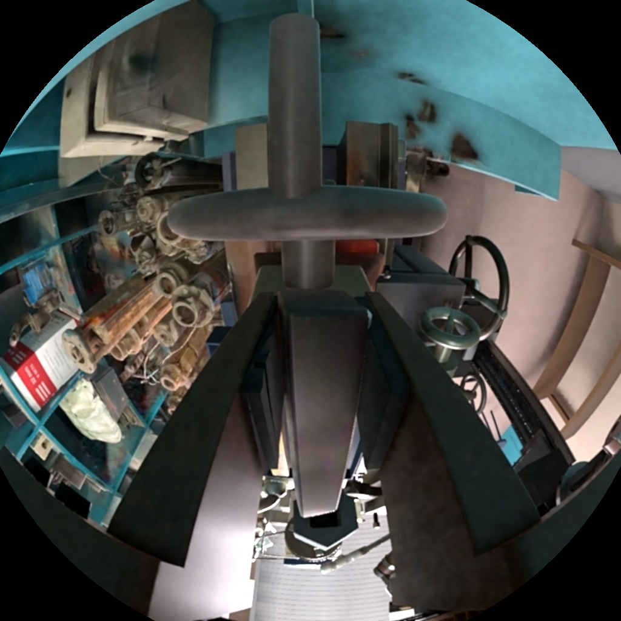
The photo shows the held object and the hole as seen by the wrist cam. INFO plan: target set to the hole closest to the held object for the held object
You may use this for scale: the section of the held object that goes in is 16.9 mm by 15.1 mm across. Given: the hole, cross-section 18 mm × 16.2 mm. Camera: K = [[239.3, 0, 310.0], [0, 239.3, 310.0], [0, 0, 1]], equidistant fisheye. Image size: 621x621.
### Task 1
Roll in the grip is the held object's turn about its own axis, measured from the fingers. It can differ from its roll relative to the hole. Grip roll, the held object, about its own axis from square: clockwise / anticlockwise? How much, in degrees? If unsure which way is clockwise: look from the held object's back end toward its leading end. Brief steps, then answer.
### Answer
Across its leading end, its midline runs from (297, 505) to (332, 497)
Square in the fingers, that would run from (297, 501) to (333, 501)
So it's rolled about 14° anticlockwise
Answer: 14° anticlockwise
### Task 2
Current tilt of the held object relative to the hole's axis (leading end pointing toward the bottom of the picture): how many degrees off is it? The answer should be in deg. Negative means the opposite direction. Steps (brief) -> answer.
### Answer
Leading end at (315, 501)
50 mm back along its center line: (318, 442)
If it were straight, that would be at (318, 459)
The difference has a component of 17.3 px toward the top of the picture
At about 2.73 px/mm, that's 17.3 / 2.73 = 6.3 mm
Its back end leans asin(6.3 / 50) = 7° that way, so its leading end points toward the bottom of the picture
Answer: +7
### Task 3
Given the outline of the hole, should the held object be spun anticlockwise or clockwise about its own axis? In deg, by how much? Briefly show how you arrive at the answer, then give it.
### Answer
Across its leading end, its midline runs from (297, 505) to (332, 497)
Matched to the hole, that would run from (297, 502) to (333, 500)
So it's rolled about 11° anticlockwise
Answer: 11° clockwise
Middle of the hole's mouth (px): (325, 515)
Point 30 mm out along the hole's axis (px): (328, 503)
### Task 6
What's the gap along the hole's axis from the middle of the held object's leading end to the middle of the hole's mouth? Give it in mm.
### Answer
Unclear from nearly end-on: probably 28 to 45 mm. A look from the side would help.
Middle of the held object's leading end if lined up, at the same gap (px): (329, 501)
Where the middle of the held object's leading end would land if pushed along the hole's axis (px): (314, 515)
